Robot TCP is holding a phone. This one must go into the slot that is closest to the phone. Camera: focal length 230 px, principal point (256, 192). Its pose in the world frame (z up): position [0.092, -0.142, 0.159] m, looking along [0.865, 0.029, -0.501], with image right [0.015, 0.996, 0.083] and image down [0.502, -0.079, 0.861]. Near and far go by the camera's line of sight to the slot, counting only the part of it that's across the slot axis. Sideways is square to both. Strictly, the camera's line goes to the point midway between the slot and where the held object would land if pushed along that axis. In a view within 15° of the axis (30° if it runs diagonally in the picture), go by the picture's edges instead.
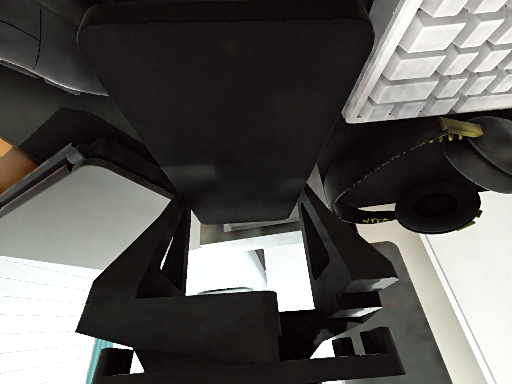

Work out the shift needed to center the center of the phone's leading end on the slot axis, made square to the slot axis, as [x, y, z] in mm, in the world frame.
[-3.2, 17.8, -0.3]
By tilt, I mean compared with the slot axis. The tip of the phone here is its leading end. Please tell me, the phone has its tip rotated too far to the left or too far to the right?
Too far to the left.
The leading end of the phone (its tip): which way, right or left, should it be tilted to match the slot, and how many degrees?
Right, 9°
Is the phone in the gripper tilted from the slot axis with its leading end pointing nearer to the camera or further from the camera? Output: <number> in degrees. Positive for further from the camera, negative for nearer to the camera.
10
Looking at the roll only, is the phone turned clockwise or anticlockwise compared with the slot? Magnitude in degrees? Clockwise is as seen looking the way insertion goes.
clockwise, 1°
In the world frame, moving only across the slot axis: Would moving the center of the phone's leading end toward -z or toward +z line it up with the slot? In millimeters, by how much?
0 mm
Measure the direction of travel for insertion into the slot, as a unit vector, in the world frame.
[0.98, 0.18, 0.00]
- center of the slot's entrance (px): (266, 218)
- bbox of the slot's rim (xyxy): [223, 203, 313, 232]
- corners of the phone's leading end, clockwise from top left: (206, 215), (282, 210), (284, 220), (206, 225)
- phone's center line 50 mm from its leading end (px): (243, 195)
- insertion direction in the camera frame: [0.19, 0.48, 0.86]
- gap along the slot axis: 8 mm
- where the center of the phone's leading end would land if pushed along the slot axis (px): (247, 221)
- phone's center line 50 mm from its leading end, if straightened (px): (228, 190)
